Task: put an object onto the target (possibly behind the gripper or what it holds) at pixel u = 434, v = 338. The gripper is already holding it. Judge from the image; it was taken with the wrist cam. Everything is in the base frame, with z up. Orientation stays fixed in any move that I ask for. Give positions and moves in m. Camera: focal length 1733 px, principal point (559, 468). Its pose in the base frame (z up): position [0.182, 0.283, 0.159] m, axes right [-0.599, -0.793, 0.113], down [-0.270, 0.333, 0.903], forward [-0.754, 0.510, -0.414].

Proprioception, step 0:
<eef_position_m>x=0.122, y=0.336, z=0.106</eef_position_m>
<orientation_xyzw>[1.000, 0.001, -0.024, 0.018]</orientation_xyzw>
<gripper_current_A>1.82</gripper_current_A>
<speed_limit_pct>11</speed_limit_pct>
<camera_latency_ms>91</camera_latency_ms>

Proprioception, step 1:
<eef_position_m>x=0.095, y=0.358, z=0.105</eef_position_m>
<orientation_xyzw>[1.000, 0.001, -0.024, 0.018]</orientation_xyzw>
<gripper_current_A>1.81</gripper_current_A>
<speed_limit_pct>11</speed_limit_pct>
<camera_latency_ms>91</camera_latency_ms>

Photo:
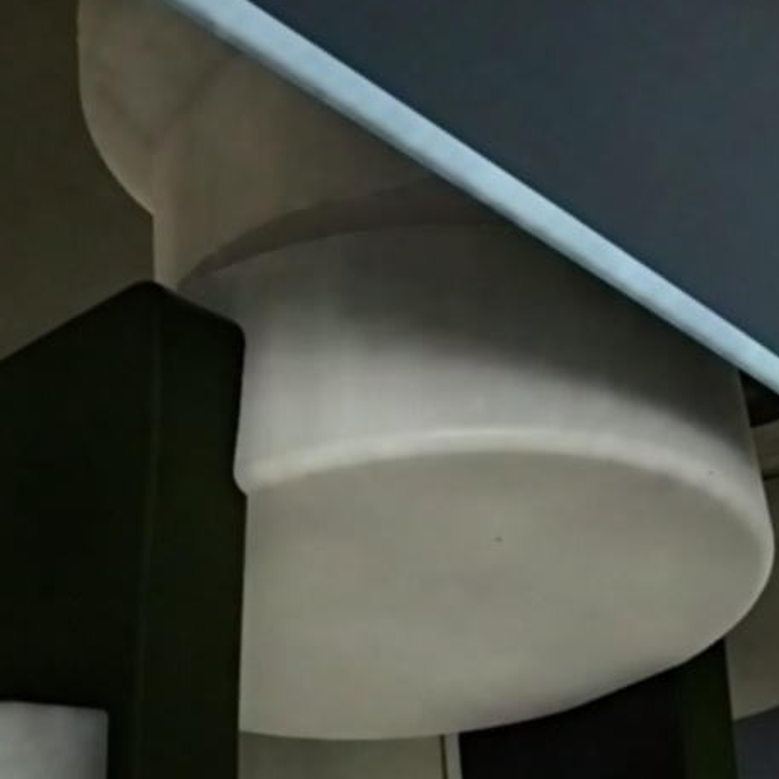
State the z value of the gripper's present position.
0.105 m
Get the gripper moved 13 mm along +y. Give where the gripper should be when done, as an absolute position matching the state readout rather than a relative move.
x=0.095, y=0.371, z=0.105
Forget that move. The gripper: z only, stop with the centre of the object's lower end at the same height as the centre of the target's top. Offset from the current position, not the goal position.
x=0.000, y=0.000, z=-0.008
